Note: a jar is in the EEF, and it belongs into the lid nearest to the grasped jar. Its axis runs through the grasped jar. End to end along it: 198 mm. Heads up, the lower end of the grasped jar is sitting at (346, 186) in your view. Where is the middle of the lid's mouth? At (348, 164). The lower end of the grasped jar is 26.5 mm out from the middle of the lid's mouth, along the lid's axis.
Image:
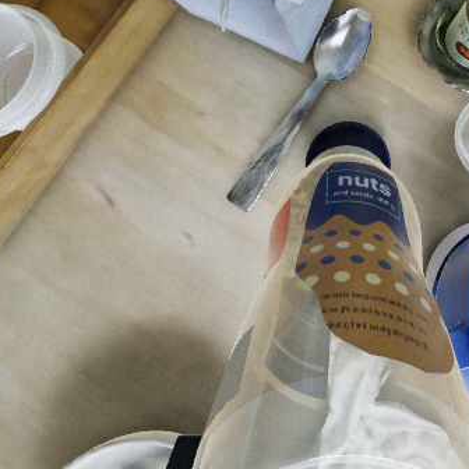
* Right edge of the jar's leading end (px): (390, 186)
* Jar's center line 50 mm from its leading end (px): (345, 225)
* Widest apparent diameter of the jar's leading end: 87 px
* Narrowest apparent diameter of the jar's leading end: 82 px
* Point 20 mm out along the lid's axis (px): (348, 163)
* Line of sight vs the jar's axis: 25.1°
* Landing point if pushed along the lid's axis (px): (347, 185)
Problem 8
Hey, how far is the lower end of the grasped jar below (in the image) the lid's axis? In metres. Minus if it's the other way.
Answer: 0.016
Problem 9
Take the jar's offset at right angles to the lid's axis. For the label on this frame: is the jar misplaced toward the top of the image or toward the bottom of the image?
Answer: Bottom
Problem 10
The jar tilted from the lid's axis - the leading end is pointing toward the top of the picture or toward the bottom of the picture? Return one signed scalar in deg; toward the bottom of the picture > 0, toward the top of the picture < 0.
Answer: -22.4
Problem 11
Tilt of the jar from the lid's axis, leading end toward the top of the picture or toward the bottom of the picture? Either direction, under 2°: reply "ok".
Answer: Up
